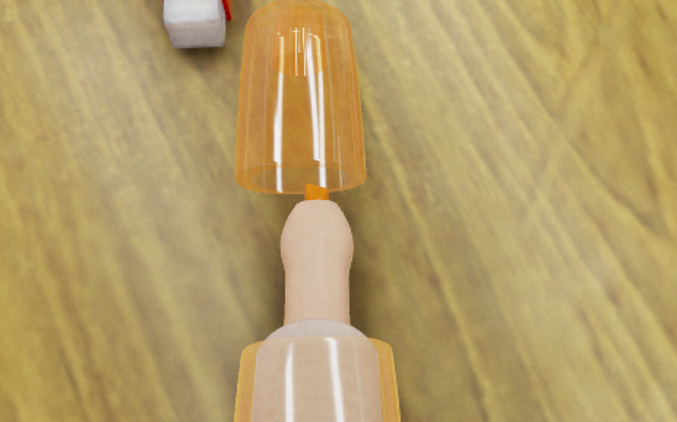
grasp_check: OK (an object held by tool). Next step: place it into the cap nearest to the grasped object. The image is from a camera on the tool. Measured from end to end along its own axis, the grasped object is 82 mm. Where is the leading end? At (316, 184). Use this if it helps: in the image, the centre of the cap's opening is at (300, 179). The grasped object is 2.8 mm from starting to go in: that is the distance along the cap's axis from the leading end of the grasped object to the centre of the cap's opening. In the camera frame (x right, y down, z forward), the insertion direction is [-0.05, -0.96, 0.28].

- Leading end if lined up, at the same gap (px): (300, 192)
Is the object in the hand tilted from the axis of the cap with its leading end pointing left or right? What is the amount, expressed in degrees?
1.0° right
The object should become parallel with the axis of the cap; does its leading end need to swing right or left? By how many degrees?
1.0° left
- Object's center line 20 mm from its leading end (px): (317, 280)
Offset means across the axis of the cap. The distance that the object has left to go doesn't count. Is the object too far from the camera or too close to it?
Too close to the camera, by 4.0 mm.
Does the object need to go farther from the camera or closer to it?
Farther from the camera, by 4.0 mm.
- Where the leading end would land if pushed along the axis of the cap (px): (316, 170)
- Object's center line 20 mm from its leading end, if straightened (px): (319, 287)
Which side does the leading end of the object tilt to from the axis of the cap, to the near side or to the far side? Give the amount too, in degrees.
9.7° to the far side
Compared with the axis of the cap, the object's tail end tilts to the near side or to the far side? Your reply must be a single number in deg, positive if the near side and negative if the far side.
9.7
